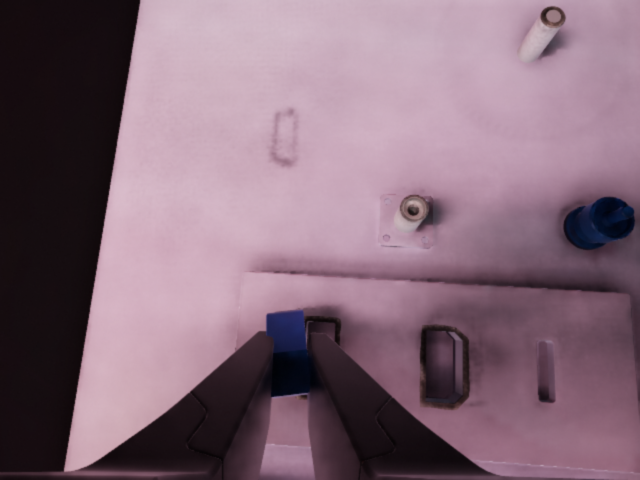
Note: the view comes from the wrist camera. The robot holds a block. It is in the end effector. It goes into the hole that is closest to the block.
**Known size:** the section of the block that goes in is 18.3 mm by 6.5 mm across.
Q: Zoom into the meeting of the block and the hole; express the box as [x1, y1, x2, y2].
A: [200, 250, 370, 420]
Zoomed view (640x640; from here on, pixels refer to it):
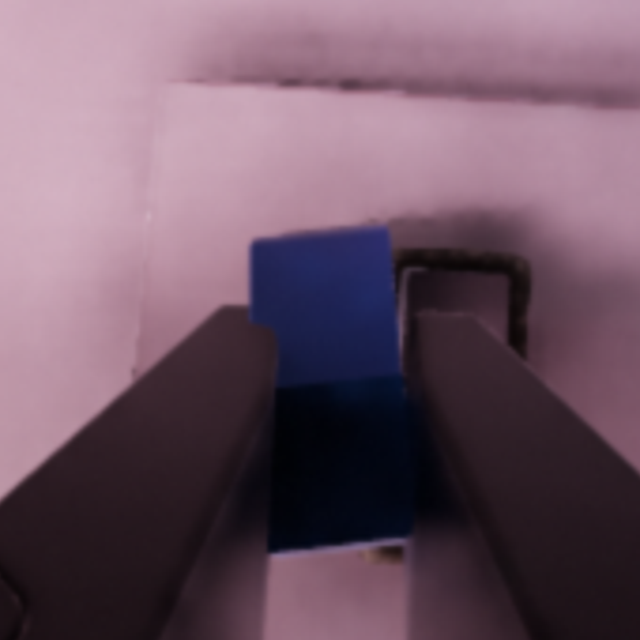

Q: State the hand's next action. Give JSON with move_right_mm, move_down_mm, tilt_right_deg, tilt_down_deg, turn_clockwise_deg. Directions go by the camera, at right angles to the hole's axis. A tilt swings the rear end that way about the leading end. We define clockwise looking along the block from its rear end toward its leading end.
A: {"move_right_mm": 8.0, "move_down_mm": 4.4, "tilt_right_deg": -6, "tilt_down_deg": -13, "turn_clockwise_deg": 9}

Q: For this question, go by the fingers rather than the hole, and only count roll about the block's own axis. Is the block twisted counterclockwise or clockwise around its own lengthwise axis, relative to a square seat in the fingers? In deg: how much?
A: 8.2 deg counterclockwise

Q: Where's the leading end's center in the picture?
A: [335, 350]

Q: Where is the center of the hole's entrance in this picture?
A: [447, 404]

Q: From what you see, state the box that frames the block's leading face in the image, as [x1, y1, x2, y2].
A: [279, 223, 390, 476]

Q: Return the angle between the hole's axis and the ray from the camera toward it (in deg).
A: 4.0

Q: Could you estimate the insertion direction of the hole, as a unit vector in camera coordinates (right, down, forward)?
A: [0.04, 0.20, 0.98]

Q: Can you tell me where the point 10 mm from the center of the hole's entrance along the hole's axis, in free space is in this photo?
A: [442, 412]

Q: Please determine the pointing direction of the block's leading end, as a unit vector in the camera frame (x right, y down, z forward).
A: [-0.07, -0.02, 1.00]

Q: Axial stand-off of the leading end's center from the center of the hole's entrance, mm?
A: Unclear from nearly end-on: roughly 0 to 13 mm. A look from the side would settle it.

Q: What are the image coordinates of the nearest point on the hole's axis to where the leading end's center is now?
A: [443, 411]

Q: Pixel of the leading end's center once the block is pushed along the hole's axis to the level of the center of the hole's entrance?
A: [346, 347]

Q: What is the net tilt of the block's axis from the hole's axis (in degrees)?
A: 13.9
